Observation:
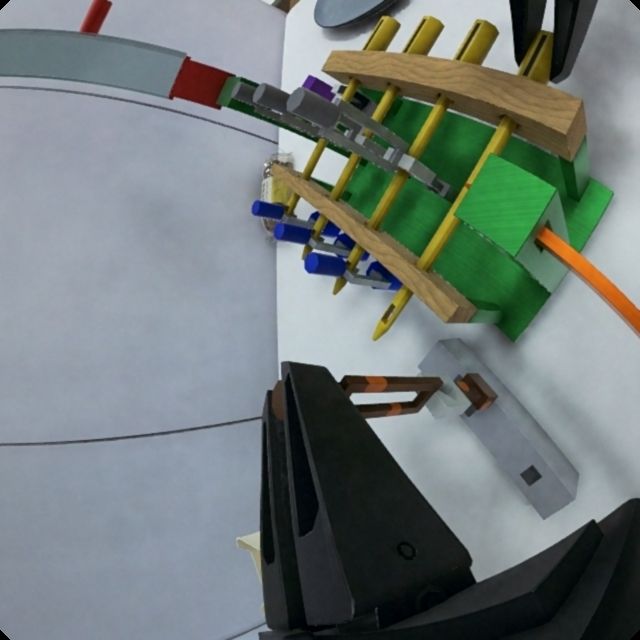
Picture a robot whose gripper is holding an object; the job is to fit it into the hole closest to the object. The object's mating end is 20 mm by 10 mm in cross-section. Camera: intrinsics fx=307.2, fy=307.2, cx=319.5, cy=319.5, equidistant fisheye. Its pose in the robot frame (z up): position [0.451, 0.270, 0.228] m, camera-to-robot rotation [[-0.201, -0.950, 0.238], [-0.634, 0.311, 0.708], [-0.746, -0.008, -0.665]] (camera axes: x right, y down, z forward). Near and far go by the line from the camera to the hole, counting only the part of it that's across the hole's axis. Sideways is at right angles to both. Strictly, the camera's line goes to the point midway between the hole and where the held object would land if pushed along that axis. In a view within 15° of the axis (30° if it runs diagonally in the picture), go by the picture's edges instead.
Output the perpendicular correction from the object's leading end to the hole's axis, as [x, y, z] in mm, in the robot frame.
[-1.9, 17.6, 0.0]
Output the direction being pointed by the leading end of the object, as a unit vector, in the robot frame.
[-0.16, -0.08, -0.98]
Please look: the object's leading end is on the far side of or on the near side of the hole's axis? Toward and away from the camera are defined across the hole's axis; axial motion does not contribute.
Near side
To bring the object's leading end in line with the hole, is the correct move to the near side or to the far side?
Far side
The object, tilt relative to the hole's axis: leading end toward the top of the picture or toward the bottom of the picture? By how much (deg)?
Down, 10°
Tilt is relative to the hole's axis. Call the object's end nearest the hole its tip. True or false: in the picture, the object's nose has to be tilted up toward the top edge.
True
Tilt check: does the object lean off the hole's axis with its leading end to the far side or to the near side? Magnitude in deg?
Near side, 2°
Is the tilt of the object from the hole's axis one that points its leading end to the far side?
No
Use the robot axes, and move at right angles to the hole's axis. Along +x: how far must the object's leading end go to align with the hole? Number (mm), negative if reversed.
-1.9
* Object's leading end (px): (483, 390)
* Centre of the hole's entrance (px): (464, 395)
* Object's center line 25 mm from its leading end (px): (464, 392)
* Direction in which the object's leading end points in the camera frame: [0.82, 0.14, 0.56]
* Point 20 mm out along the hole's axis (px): (452, 402)
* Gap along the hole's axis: 10.0 mm
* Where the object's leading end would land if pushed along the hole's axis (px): (488, 387)
